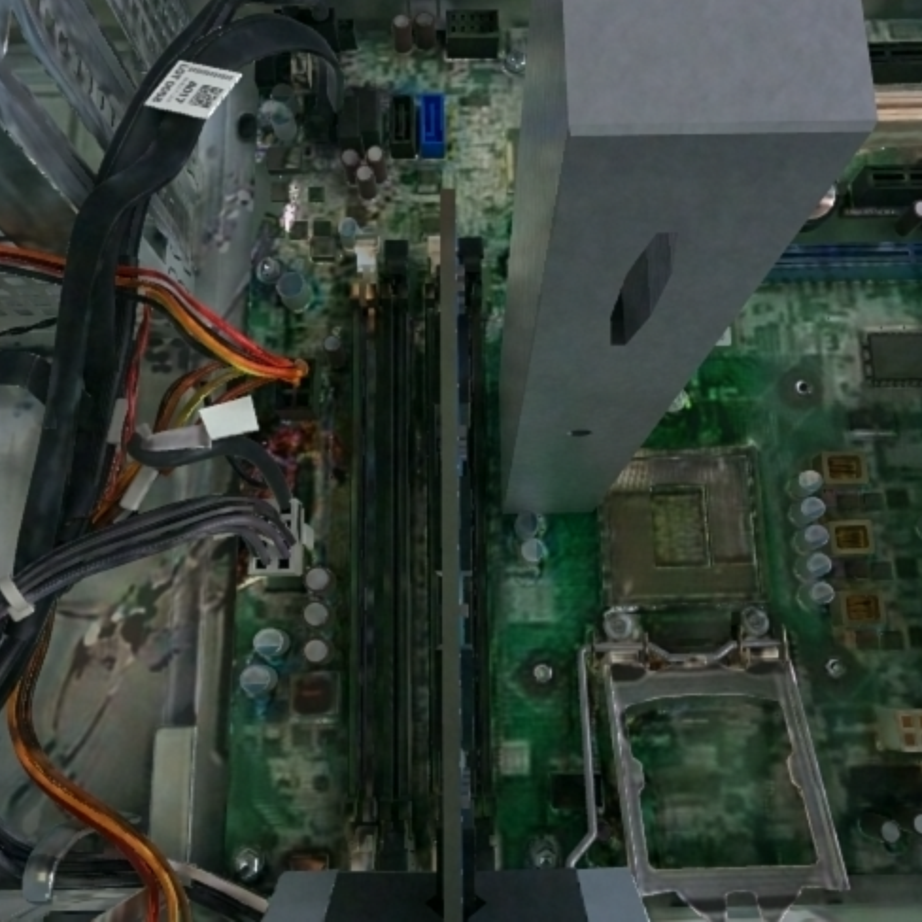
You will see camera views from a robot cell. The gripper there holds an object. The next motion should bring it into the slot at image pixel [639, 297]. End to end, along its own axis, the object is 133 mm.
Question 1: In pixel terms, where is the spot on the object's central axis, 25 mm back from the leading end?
(453, 506)
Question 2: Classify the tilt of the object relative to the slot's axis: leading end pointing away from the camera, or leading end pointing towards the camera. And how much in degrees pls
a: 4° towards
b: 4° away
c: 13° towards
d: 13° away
a
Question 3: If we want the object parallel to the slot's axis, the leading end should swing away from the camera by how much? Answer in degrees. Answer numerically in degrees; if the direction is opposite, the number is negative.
4
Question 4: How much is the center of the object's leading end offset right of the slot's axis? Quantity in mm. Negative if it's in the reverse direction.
-19.7
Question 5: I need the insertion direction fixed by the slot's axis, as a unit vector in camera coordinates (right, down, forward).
[-0.02, -0.97, 0.25]
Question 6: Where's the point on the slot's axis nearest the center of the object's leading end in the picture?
(639, 306)
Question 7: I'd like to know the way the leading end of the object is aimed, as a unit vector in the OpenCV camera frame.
[-0.01, -0.98, 0.18]
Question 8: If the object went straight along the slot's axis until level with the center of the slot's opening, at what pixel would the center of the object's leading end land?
(451, 246)
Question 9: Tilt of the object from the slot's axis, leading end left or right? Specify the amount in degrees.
1° right
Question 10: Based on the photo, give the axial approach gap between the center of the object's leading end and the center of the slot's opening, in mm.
1.1
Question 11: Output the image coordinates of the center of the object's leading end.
(452, 256)
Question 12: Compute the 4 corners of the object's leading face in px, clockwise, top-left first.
(439, 188), (455, 188), (460, 304), (449, 305)
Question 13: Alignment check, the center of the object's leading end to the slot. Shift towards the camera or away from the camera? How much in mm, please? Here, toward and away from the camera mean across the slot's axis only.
15.7 mm away
